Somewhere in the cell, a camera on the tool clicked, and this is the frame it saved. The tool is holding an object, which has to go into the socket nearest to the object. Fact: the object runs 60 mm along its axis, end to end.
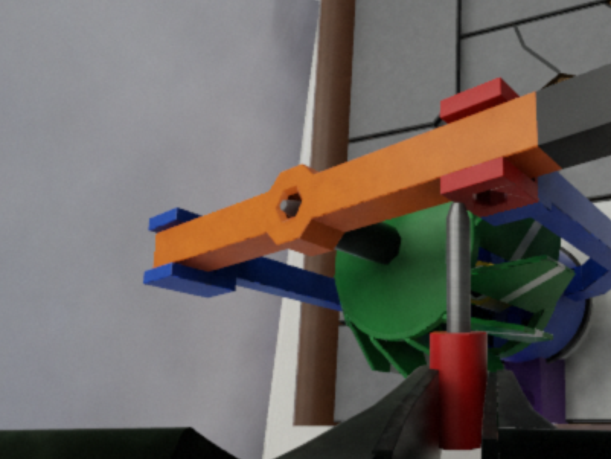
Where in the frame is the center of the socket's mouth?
(489, 198)
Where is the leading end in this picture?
(457, 202)
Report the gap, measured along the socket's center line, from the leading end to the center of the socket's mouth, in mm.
1.5 mm
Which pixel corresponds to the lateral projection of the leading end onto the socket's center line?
(490, 204)
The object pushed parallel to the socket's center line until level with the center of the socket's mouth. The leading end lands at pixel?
(457, 197)
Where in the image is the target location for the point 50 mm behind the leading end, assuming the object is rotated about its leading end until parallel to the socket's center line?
(460, 406)
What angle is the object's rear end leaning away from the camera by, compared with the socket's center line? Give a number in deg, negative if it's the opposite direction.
13
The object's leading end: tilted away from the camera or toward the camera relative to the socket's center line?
toward
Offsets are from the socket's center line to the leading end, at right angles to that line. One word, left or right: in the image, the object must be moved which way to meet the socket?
right
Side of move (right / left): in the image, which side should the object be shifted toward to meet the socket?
Right
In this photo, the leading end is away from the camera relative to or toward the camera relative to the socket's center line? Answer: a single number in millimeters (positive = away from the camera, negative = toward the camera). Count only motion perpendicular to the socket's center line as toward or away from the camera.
-1.1
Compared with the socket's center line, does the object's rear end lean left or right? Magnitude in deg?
left, 1°
